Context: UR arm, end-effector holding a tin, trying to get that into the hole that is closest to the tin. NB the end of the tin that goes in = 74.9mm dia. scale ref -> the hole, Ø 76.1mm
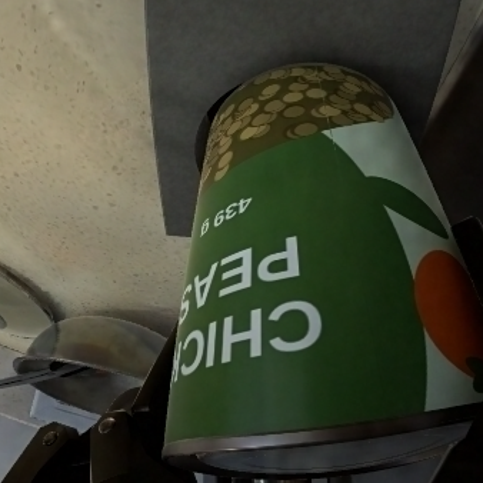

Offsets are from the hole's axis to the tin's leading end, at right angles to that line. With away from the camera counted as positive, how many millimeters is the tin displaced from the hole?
-4.9 mm
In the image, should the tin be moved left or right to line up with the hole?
Left
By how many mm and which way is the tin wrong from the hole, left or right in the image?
6.3 mm right
